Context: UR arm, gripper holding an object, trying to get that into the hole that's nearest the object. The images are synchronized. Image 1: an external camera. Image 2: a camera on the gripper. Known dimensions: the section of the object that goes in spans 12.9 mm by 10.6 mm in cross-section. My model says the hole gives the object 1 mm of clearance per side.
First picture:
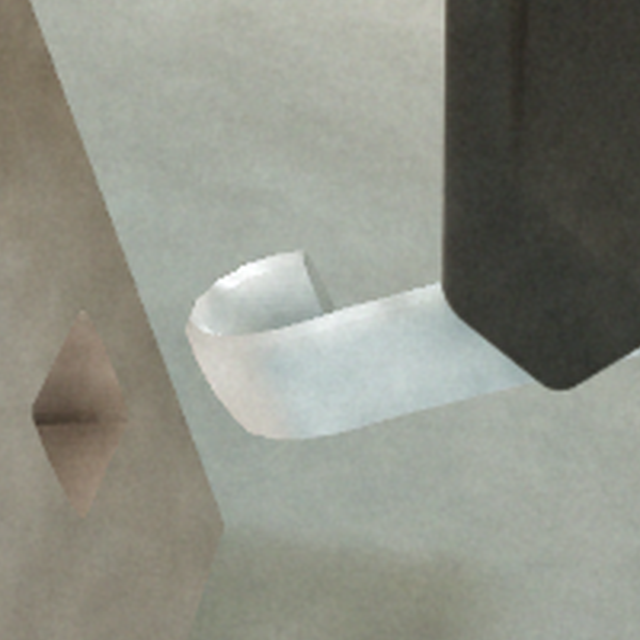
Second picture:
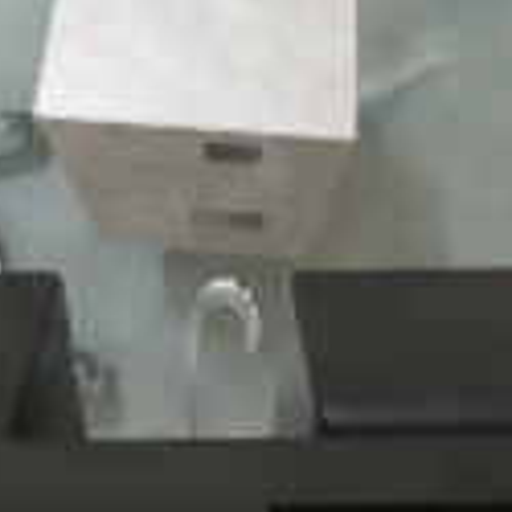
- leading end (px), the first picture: x=209, y=365
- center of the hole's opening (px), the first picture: x=83, y=413
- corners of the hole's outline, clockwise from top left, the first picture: x=85, y=301, x=131, y=413, x=81, y=528, x=27, y=414
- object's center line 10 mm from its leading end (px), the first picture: x=323, y=337
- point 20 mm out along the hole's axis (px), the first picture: x=307, y=406
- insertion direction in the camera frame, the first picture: [-0.98, 0.01, 0.18]
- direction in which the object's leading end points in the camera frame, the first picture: [-0.95, 0.19, 0.25]
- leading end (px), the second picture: x=223, y=286
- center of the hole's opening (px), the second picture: x=228, y=219
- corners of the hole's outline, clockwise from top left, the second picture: x=189, y=208, x=269, y=214, x=266, y=230, x=190, y=224
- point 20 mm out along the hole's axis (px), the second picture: x=220, y=334
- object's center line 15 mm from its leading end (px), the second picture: x=224, y=377
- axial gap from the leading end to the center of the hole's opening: 12.7 mm
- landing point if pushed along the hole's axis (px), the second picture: x=229, y=213
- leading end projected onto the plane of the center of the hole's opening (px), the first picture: x=64, y=371

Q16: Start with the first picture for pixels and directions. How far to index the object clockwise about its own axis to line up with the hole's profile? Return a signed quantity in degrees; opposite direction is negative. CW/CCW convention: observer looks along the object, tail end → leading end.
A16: -1

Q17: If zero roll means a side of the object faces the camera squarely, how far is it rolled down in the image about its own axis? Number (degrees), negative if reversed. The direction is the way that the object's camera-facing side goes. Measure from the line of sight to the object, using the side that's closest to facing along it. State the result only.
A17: +33

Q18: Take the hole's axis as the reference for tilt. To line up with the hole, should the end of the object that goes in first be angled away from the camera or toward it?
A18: toward

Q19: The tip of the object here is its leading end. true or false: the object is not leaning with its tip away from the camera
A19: false

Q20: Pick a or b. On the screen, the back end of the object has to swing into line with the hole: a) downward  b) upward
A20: a

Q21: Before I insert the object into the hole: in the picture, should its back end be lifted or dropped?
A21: Dropped

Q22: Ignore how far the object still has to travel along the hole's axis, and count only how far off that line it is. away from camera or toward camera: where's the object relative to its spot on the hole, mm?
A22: toward camera, 2.9 mm
